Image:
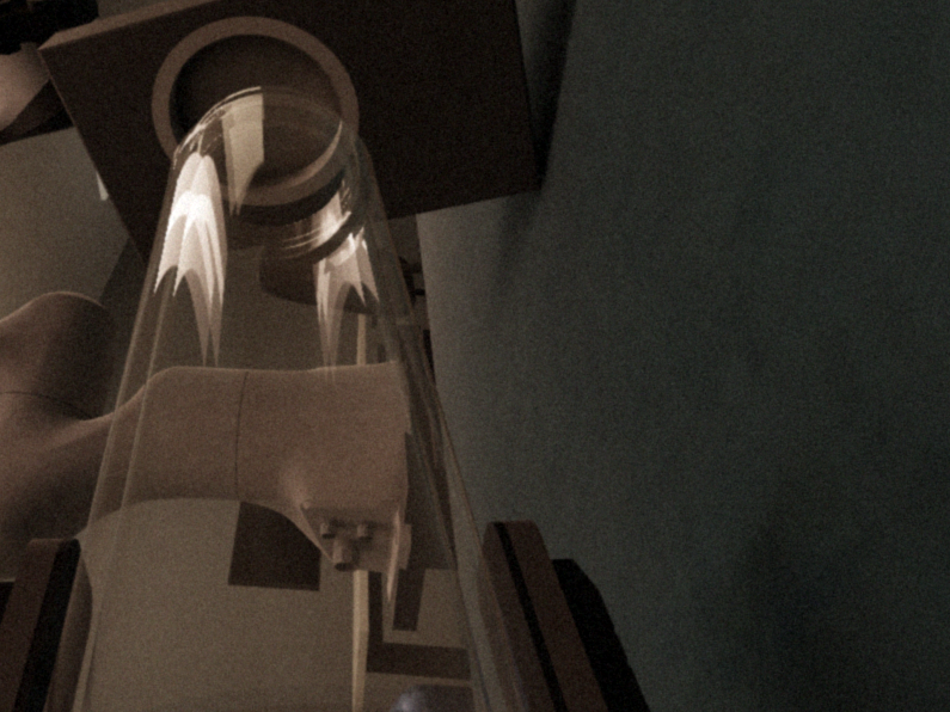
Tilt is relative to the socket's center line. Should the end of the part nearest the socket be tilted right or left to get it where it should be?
right
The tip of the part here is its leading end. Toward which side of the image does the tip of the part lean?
Left
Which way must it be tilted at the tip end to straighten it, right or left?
right
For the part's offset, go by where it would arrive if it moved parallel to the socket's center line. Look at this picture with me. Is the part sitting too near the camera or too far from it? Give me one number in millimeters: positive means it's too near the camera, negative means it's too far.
-12.4 mm
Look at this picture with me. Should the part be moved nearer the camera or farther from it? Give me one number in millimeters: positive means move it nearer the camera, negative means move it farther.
+12.4 mm
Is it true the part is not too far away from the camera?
No
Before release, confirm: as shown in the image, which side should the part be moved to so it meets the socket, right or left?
Left
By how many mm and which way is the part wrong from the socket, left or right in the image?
9.5 mm right
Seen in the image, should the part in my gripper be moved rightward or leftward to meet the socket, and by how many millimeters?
Leftward, 9.5 mm
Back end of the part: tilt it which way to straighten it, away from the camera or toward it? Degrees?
Away from the camera, 3°
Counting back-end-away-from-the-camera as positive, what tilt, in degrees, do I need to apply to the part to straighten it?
3 degrees
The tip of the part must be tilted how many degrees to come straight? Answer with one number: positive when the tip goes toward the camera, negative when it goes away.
+3°
